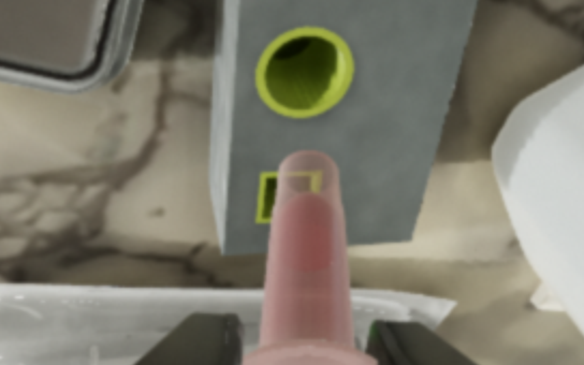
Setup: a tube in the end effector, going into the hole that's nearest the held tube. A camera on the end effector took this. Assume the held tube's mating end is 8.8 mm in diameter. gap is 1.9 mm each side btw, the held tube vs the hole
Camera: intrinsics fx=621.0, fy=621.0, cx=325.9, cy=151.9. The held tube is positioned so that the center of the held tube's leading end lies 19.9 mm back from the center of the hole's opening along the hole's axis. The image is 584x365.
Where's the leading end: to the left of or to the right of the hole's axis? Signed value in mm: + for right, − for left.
-5.4
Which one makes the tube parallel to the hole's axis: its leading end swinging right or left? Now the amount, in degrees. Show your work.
Leading end at (308, 174)
20 mm back along its center line: (307, 293)
If it were straight, that would be at (353, 286)
The difference has a component of 44.3 px left
At about 9.68 px/mm, that's 44.3 / 9.68 = 4.6 mm
Its back end leans asin(4.6 / 20) = 13° that way, so its leading end points right
=> left, 13 deg
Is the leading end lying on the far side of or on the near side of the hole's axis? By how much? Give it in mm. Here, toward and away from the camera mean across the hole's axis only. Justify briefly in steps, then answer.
Leading end at (308, 174), hole at (305, 74)
Gap along the axis ≈ 19.9 mm
Pushed straight in, it lands at (278, 99)
Its miss has a component of 12.1 px to the far side
Scale that way ≈ 5.63 px/mm
Offset = 12.1 / 5.63 = 2.1 mm
=> far side, 2.1 mm
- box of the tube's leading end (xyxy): [278, 149, 338, 197]
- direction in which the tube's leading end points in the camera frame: [-0.02, -0.58, 0.81]
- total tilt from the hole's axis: 14 deg
